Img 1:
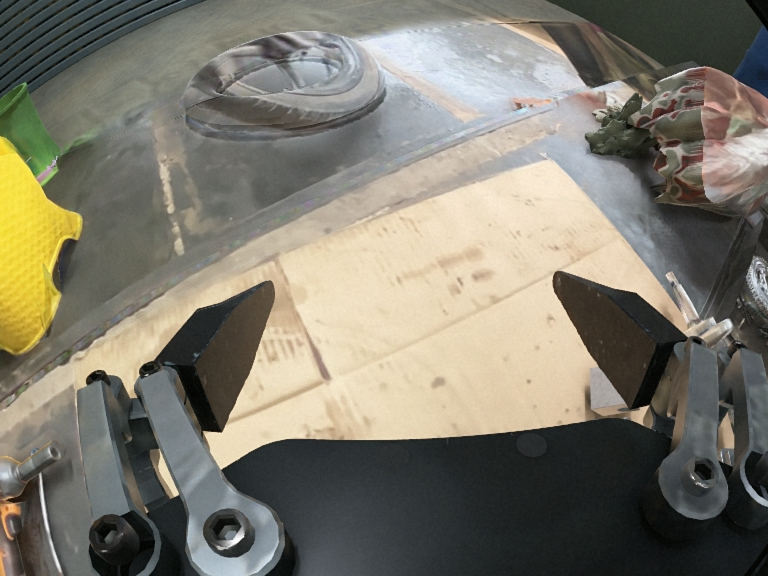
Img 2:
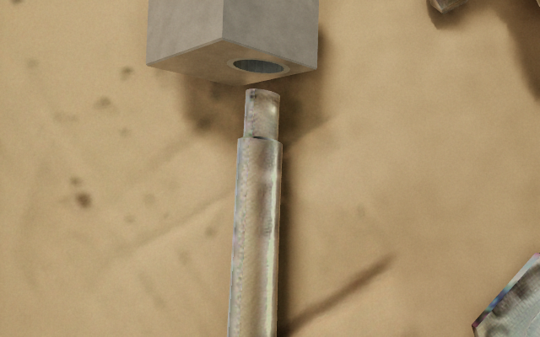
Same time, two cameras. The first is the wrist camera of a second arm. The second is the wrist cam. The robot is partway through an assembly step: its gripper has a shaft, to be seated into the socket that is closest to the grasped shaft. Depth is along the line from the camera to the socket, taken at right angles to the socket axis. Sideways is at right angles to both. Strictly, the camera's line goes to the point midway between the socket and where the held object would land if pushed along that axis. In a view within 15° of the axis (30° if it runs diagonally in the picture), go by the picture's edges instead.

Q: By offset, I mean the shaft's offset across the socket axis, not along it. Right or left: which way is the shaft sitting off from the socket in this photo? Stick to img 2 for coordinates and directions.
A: right
